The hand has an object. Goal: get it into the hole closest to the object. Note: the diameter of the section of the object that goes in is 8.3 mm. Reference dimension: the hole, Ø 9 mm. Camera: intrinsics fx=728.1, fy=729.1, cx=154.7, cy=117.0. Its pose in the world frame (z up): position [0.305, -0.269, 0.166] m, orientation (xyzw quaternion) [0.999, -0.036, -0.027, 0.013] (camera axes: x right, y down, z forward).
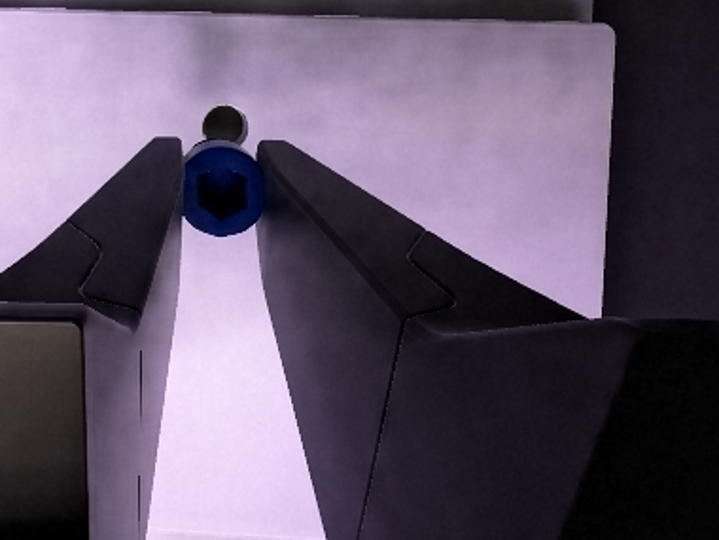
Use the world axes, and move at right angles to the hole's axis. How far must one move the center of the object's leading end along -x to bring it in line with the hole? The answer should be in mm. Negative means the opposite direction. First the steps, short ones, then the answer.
Move right ≈ 3.4 mm, along [1.00, -0.07, 0.00]
Move down in the image ≈ -5.4 mm, along [-0.07, -1.00, 0.00]
x: 3.4 × 1.0 + -5.4 × -0.07 = 3.8 mm
Answer: -3.8
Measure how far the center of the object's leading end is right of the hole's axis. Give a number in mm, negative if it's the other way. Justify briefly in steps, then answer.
Leading end at [210, 162], hole at [225, 127]
Gap along the axis ≈ 16.9 mm
Pushed straight in, it lands at [208, 154]
Its miss has a component of 17.1 px left
Scale that way ≈ 5.01 px/mm
Offset = 17.1 / 5.01 = 3.4 mm
Answer: -3.4
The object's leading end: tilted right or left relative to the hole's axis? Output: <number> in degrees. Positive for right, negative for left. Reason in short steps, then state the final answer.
Leading end at [210, 162]
20 mm back along its center line: [217, 181]
If it were straight, that would be at [212, 173]
The difference has a component of 4.4 px right
At about 6.7 px/mm, that's 4.4 / 6.7 = 0.7 mm
Its back end leans asin(0.7 / 20) = 2° that way, so its leading end points left
Answer: -2
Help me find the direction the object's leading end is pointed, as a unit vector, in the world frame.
[-0.03, 0.06, -1.00]
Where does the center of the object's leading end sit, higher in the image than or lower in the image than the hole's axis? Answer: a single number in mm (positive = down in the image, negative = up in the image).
5.4
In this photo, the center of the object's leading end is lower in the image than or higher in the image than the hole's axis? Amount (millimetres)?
5.4 mm lower
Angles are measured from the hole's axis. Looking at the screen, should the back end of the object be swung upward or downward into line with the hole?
upward
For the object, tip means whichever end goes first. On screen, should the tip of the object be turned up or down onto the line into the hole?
down
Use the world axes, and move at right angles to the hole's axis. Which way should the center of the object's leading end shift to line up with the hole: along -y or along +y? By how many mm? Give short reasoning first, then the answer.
Move right ≈ 3.4 mm, along [1.00, -0.07, 0.00]
Move down in the image ≈ -5.4 mm, along [-0.07, -1.00, 0.00]
y: 3.4 × -0.07 + -5.4 × -1.0 = 5.2 mm
Answer: 5.2 mm +y
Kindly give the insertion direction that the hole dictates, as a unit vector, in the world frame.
[0.00, 0.00, -1.00]
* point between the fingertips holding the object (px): [209, 171]
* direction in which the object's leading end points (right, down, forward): [0.02, -0.09, 1.00]
